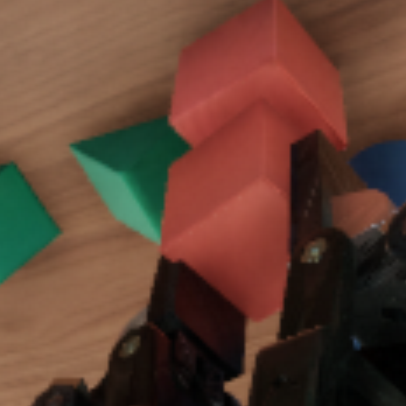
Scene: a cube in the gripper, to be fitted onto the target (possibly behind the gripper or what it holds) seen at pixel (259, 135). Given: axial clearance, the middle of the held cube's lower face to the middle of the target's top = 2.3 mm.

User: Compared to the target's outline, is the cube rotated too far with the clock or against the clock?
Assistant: against

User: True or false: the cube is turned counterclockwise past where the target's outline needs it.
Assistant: True

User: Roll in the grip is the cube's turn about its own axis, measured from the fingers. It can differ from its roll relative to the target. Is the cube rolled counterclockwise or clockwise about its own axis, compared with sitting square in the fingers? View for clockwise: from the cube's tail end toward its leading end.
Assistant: Counterclockwise

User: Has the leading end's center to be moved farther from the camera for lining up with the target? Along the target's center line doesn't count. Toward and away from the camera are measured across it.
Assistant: No

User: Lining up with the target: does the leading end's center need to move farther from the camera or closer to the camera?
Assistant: Closer

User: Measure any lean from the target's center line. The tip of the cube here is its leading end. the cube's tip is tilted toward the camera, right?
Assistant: no

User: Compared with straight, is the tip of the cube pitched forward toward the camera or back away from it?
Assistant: The tip is pitched back away from the camera.

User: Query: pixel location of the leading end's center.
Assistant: (258,169)

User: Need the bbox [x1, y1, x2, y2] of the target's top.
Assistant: [166, 58, 350, 203]

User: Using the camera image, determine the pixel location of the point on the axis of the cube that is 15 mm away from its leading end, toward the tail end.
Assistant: (260,211)

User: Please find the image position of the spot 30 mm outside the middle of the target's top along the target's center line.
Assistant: (258,229)

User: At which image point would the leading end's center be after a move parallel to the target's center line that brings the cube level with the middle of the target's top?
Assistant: (258,162)

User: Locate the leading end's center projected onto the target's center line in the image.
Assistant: (259,142)

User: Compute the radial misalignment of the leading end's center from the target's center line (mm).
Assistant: 8

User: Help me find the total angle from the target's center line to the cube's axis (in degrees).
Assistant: 4
